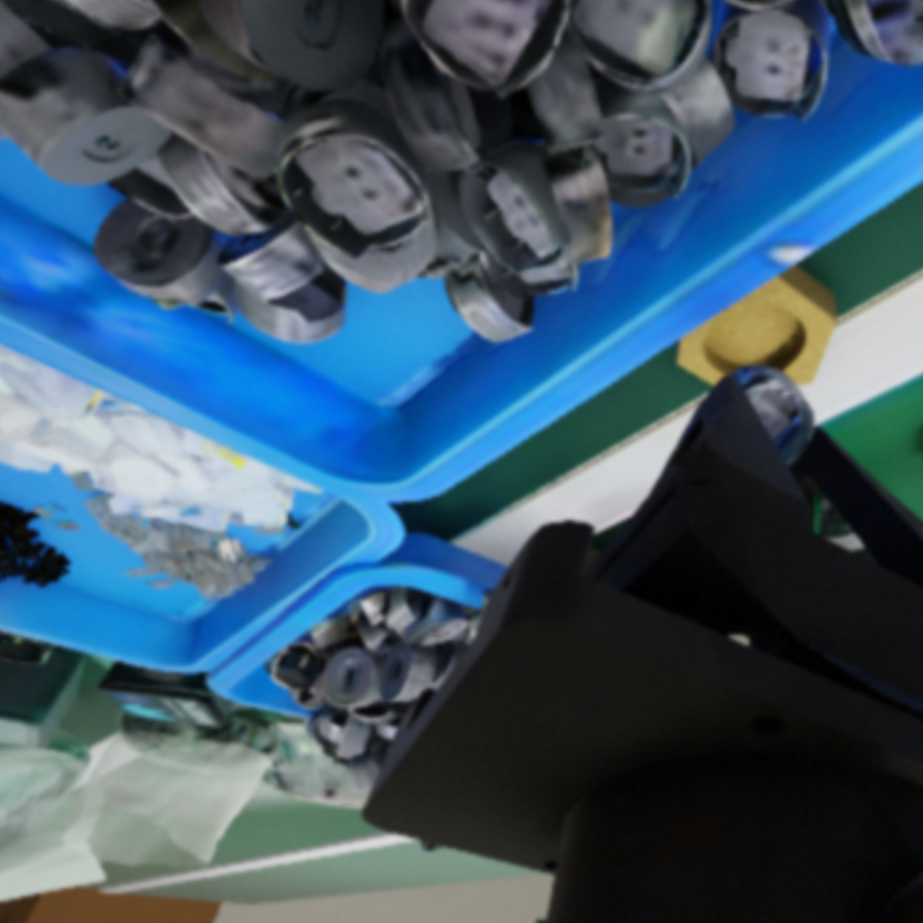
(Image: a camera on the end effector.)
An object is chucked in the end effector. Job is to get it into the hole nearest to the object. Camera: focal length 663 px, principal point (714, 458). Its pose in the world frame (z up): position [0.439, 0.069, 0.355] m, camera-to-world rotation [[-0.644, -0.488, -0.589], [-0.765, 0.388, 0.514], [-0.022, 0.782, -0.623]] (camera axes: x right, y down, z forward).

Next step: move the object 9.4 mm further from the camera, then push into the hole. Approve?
Not yet. Tilt the object's back end 10 degrees to the left and 21 degrees further from the camera, pivoting on its leading end. Then make that move, and push it straight in.

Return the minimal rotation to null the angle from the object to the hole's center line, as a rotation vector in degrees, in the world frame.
[-21, -11, 0]

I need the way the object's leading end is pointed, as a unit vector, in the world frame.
[-0.18, 0.36, -0.92]

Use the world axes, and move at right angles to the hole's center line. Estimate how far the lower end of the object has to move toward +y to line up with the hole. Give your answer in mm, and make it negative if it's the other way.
+5.0

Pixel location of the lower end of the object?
(752, 413)

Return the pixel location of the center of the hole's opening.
(753, 343)

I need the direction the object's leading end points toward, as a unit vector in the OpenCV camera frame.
[-0.14, -0.49, 0.86]

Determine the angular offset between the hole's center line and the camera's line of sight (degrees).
42

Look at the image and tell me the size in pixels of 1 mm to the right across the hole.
3.2

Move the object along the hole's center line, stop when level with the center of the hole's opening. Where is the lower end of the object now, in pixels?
(751, 320)

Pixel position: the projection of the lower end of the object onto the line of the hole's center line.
(755, 436)

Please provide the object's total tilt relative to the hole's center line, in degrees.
23
